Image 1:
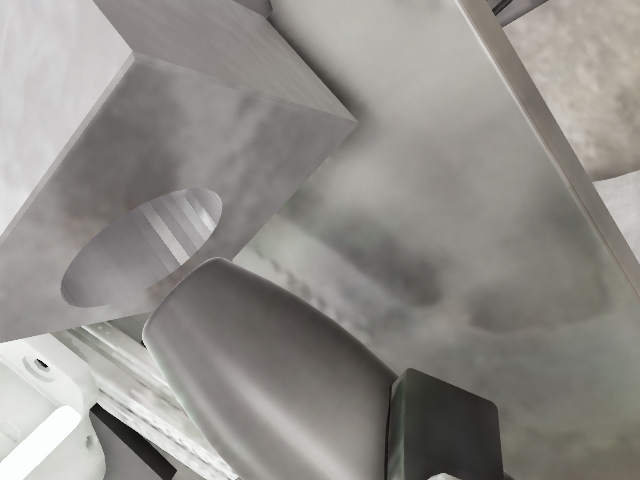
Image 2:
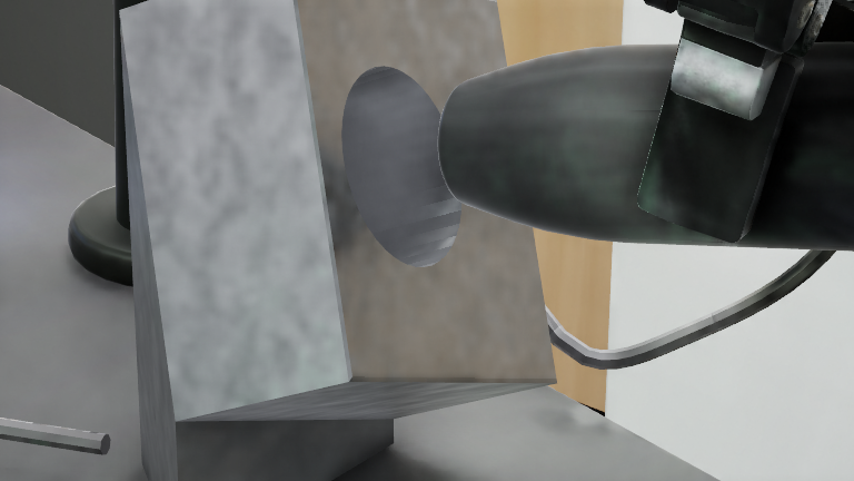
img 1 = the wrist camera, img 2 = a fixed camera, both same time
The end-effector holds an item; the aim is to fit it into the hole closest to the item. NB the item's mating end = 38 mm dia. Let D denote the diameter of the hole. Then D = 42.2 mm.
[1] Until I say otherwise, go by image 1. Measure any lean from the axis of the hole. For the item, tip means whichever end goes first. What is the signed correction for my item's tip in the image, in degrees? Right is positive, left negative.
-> 11°

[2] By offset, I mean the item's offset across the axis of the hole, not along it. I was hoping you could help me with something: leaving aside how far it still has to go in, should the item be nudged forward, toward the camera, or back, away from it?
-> back

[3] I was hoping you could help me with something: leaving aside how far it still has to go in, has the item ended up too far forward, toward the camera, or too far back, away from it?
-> forward

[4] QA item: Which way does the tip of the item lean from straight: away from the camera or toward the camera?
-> The tip leans 8° toward the camera.
